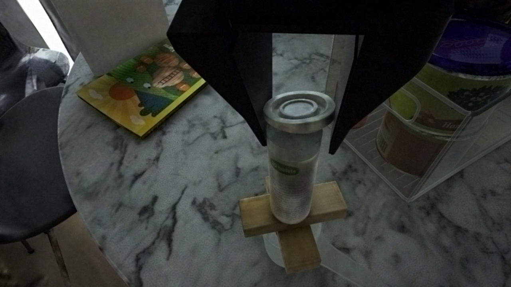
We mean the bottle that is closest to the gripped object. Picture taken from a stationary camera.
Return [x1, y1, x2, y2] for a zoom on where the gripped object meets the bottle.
[220, 60, 330, 170]
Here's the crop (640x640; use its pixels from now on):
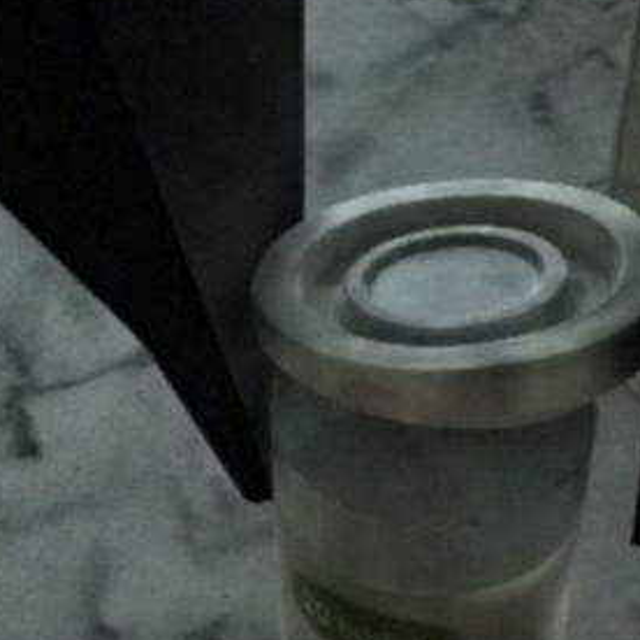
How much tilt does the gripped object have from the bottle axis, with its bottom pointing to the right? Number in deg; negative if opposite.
1
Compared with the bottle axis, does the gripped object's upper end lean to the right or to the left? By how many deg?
1° left
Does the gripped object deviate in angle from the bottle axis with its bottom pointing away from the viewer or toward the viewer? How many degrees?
13° toward
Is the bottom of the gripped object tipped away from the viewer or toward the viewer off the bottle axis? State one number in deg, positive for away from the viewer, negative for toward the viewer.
-13
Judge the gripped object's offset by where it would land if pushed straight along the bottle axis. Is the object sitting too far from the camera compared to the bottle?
Yes
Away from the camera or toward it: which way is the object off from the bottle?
away
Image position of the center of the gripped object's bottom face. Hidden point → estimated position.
[457, 333]
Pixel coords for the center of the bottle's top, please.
[432, 401]
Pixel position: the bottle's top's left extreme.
[269, 392]
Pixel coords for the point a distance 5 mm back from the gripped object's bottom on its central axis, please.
[459, 282]
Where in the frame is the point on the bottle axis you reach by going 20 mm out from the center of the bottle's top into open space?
[442, 223]
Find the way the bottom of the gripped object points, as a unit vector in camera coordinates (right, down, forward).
[0.06, 0.80, 0.60]
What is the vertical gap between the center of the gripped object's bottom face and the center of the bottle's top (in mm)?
5.0
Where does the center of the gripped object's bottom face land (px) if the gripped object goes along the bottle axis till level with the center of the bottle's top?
[454, 374]
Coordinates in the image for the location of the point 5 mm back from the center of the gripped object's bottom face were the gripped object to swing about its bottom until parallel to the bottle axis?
[460, 290]
